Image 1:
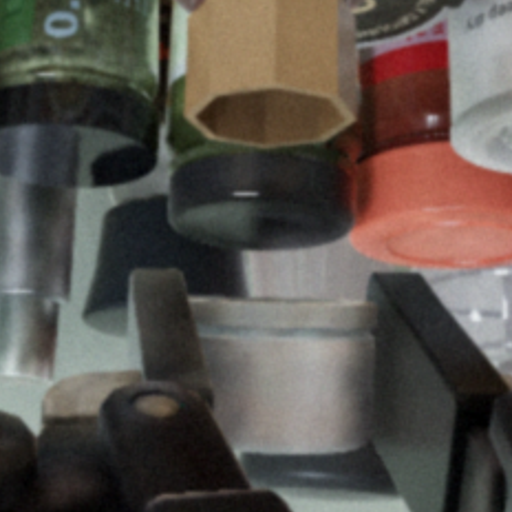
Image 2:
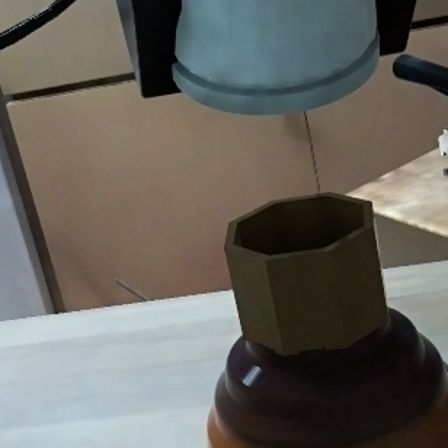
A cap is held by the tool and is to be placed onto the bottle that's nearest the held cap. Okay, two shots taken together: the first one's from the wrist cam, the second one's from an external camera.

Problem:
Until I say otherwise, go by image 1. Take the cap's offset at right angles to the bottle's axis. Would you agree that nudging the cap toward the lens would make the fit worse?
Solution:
No
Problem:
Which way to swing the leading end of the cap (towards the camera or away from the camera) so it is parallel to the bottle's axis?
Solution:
Away
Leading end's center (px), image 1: (268, 299)
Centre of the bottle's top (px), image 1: (269, 118)
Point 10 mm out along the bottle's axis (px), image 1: (268, 183)
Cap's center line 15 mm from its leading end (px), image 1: (267, 407)
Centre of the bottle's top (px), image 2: (299, 224)
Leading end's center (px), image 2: (274, 61)
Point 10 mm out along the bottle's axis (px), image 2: (288, 164)
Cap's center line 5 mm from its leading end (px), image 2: (272, 30)
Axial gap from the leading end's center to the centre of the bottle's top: 2.66 cm
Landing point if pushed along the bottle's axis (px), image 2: (304, 227)
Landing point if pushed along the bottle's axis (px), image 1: (270, 123)
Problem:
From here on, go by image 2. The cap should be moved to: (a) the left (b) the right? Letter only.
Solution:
a
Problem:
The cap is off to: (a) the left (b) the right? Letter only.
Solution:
b
